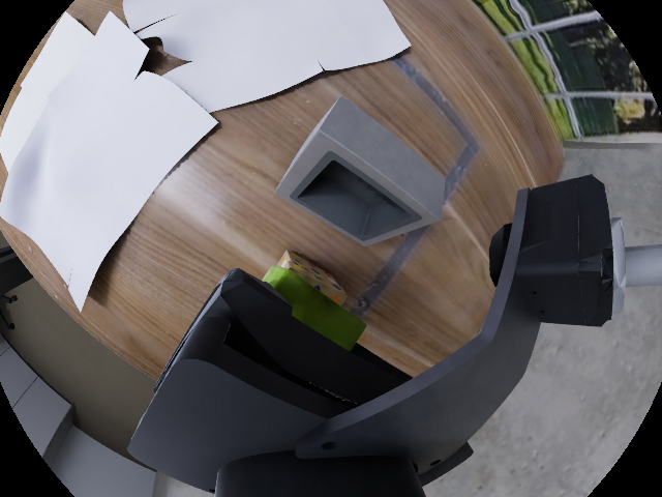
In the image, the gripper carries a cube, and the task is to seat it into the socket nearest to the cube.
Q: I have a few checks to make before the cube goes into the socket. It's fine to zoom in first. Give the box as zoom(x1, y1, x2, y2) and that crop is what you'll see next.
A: zoom(210, 100, 460, 350)
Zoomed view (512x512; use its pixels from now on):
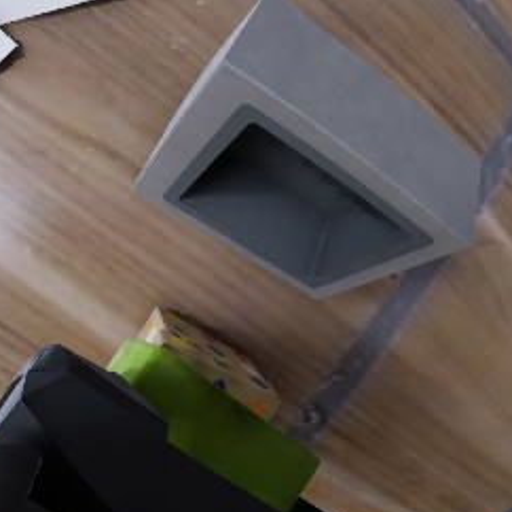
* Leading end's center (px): (216, 392)
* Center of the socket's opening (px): (287, 215)
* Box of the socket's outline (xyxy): [176, 120, 415, 281]
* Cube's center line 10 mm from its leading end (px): (198, 419)
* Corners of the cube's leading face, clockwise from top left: (129, 335), (161, 344), (325, 460), (252, 423)
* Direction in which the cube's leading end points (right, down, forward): [0.55, -0.80, 0.24]
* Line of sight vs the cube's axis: 86.5°
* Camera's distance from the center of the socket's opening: 16.3 cm
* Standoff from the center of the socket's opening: 58 mm
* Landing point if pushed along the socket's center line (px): (276, 236)
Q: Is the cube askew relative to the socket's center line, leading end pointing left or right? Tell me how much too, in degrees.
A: 12.9° right
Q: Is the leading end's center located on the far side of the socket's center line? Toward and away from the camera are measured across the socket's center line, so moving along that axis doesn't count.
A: Yes
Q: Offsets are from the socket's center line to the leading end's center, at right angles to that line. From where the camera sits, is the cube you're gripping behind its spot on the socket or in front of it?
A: Behind
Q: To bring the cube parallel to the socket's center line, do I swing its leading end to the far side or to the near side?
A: Far side
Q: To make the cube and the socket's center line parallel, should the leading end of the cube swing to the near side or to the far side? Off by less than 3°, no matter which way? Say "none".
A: Far side
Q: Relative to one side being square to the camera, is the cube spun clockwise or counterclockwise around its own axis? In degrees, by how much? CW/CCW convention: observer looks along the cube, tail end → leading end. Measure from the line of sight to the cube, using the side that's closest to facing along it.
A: 20.1° clockwise
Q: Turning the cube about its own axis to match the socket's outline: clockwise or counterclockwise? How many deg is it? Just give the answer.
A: 0.4° counterclockwise
